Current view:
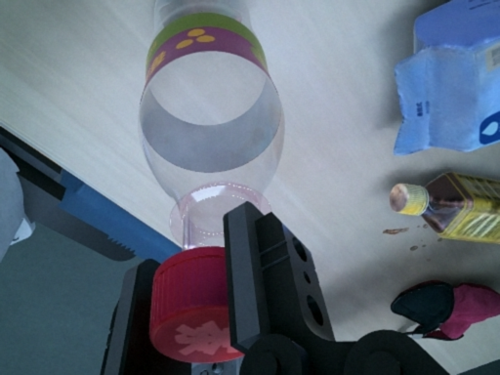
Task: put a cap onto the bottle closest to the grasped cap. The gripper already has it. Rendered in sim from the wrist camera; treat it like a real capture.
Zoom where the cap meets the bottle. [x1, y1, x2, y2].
[60, 155, 280, 375]
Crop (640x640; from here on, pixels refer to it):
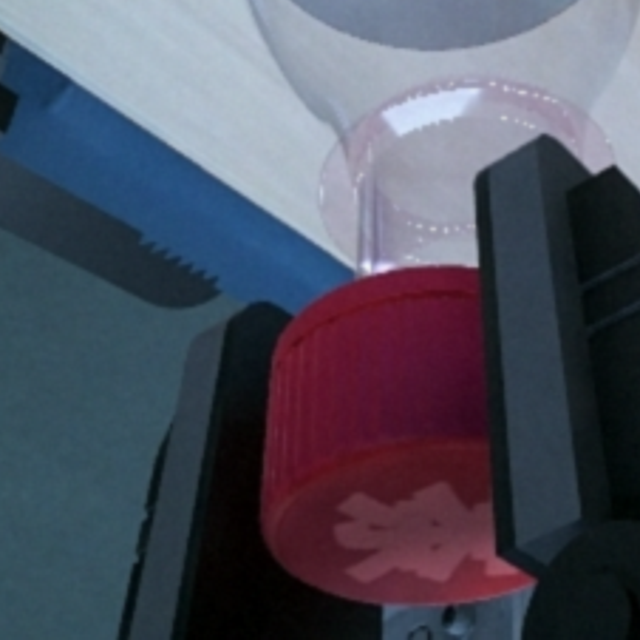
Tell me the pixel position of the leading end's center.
x=435, y=365
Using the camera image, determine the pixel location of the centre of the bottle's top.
x=481, y=307
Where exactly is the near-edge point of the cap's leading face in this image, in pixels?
x=424, y=263
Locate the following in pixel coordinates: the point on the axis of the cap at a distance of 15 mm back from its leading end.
x=438, y=520
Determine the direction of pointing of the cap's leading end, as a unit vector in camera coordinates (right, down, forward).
[-0.10, -0.67, 0.74]
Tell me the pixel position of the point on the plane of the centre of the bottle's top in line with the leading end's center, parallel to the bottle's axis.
x=431, y=293
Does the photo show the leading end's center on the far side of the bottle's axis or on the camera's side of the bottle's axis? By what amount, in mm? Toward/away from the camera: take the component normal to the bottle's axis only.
camera's side, 3 mm
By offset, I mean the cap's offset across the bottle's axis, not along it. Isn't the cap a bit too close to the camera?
Yes
